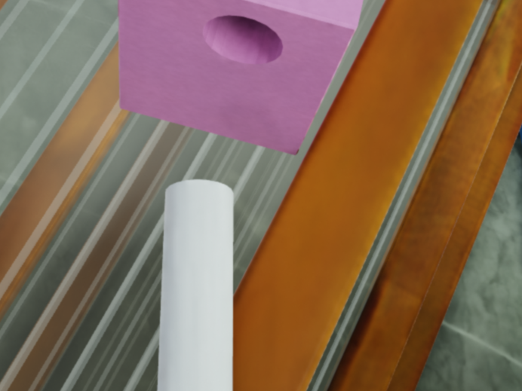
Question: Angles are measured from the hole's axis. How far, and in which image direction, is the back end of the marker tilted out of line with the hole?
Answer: 13° to the right
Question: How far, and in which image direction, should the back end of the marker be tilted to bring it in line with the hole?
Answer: 13° to the left
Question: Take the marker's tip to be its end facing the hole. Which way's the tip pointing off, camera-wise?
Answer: Away from the camera.
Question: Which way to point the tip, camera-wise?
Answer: Toward the camera.
